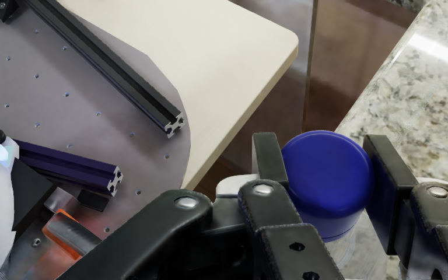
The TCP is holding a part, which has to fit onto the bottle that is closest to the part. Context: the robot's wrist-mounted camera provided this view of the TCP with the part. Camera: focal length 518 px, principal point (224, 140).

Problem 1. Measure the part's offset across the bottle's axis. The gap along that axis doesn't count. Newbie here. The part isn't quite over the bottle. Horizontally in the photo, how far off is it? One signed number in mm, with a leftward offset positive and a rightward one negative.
+2.3 mm
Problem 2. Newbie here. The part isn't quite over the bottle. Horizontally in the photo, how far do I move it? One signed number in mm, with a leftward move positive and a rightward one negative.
-2.3 mm
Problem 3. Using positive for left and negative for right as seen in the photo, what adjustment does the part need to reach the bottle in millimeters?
-2.3 mm
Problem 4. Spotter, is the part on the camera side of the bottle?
No
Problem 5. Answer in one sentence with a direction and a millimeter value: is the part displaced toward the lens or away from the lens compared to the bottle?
It is displaced 1.7 mm away from the lens.
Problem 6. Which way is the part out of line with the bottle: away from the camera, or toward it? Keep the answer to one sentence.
It is out of line away from the camera.
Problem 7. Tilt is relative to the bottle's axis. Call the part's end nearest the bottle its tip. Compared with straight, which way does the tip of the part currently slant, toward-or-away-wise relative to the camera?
Toward the camera
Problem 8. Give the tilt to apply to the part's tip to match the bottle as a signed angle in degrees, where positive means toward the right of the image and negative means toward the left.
+4.3°
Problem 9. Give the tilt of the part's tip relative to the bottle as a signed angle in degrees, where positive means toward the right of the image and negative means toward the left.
-4.3°
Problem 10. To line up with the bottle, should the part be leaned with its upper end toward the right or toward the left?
Its upper end should be leaned toward the left.
